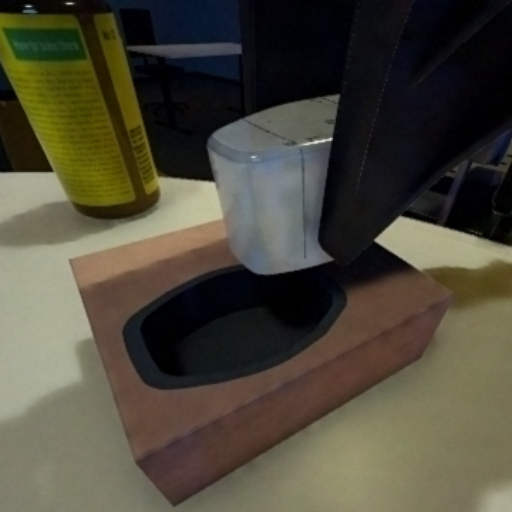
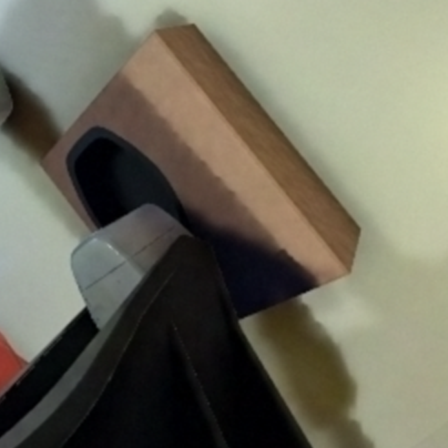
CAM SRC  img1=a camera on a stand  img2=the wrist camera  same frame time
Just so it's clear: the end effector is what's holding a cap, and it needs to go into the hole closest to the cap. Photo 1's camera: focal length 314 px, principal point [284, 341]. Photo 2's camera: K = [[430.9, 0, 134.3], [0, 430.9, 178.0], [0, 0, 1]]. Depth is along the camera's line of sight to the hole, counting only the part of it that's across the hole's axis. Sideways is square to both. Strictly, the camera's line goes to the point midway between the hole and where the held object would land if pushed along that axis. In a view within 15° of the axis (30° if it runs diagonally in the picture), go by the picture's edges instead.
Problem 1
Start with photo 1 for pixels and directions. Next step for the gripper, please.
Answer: Tilt the cap's tail end 5° to the right and 2° away from the viewer, pivoting on its leading end. Move the cap 18.3 mm to the left and 20.8 mm toward the viewer. Then guide it straight in.
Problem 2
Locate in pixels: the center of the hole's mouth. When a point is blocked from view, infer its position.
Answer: [242, 310]
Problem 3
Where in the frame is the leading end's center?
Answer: [309, 230]
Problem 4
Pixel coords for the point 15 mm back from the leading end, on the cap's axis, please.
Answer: [309, 174]
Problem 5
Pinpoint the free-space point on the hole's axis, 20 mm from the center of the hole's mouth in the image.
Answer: [234, 242]
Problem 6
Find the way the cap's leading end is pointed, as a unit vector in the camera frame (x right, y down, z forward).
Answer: [0.07, 0.64, 0.77]
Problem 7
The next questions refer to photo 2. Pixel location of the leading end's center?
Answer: [172, 269]
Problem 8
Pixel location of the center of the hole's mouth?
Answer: [127, 202]
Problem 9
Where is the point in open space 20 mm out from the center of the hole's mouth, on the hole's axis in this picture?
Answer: [94, 226]
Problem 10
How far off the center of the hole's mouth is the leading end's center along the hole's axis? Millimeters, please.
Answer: 11.7 mm
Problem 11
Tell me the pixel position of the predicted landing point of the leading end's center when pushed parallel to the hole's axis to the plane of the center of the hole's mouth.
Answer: [187, 251]
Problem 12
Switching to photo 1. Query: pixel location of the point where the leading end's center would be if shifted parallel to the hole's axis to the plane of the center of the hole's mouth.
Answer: [306, 265]
